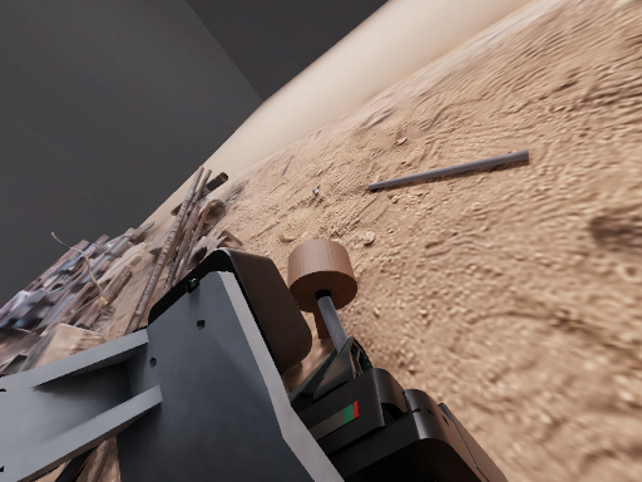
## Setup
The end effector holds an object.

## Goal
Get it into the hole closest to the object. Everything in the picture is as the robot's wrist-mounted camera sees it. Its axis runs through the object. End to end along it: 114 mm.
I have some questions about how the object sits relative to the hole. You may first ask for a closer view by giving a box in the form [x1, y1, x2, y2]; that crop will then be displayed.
[260, 240, 390, 370]
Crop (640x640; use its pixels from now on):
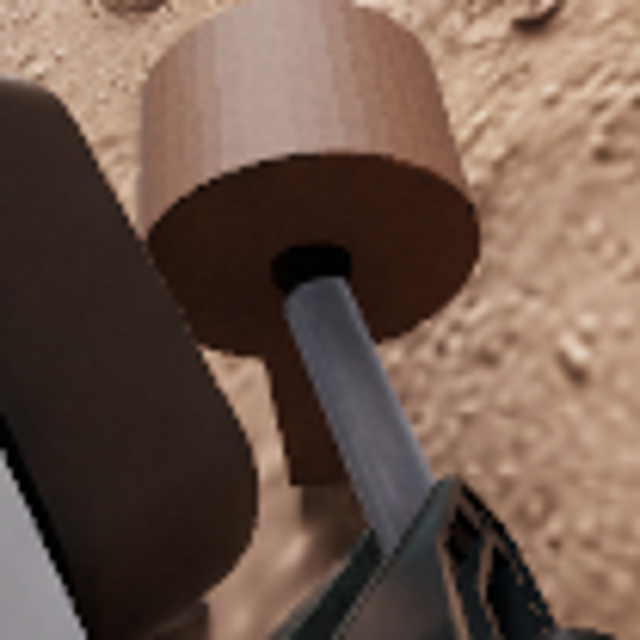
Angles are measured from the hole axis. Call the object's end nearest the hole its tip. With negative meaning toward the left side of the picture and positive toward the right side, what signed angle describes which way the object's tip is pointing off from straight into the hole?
-14°
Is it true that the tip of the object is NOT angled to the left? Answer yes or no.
no
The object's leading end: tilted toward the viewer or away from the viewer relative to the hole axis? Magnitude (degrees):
3° toward
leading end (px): [315, 298]
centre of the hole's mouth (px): [311, 269]
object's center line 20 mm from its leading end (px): [358, 398]
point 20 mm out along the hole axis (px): [325, 368]
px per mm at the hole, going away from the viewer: 3.2
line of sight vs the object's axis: 61°
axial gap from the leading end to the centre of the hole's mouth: 6.3 mm
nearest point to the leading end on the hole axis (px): [315, 299]
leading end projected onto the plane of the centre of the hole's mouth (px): [311, 269]
